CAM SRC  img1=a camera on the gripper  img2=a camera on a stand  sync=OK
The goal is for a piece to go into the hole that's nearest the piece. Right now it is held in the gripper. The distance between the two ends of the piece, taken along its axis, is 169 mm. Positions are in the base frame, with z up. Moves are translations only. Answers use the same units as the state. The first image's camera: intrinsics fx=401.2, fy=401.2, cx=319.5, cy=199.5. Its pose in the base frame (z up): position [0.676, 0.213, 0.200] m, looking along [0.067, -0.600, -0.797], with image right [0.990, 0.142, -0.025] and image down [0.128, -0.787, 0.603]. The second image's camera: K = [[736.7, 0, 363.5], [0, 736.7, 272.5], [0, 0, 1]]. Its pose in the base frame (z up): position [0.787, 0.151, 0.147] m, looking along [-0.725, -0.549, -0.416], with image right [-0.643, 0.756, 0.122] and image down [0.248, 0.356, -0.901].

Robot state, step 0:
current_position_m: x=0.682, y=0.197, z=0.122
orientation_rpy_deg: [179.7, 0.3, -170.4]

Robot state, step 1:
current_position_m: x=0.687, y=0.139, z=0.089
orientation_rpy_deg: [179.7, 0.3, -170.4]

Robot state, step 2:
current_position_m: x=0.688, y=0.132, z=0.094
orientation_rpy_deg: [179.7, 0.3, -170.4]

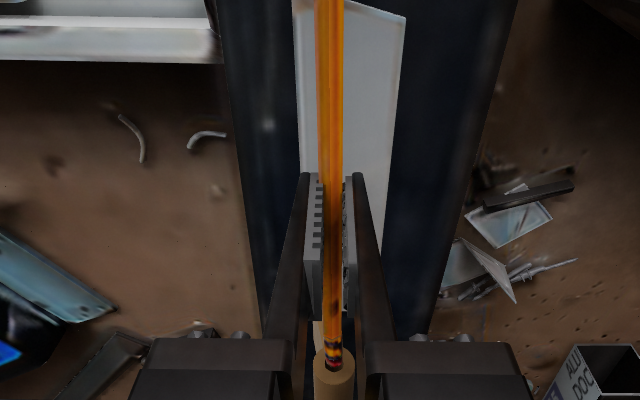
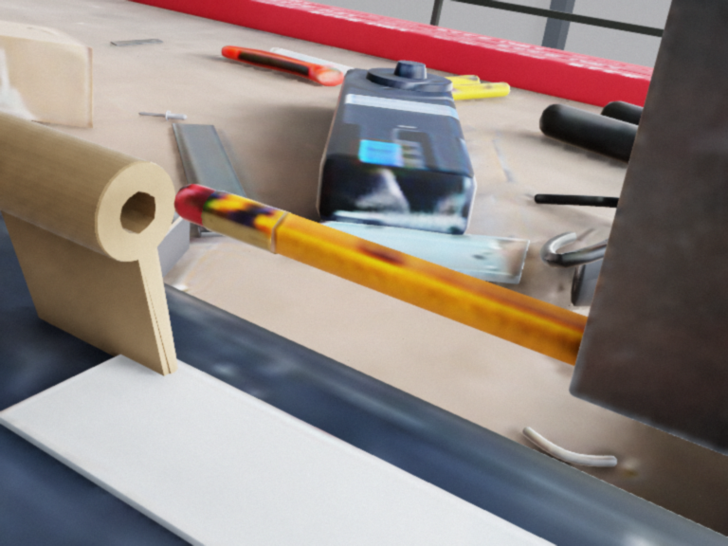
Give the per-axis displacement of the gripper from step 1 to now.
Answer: x=0.001, y=-0.007, z=0.005
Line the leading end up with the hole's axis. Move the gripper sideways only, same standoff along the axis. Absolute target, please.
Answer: x=0.688, y=0.132, z=0.088
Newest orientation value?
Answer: [179.7, 0.3, -170.4]
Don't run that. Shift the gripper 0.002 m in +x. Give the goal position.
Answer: x=0.690, y=0.132, z=0.094
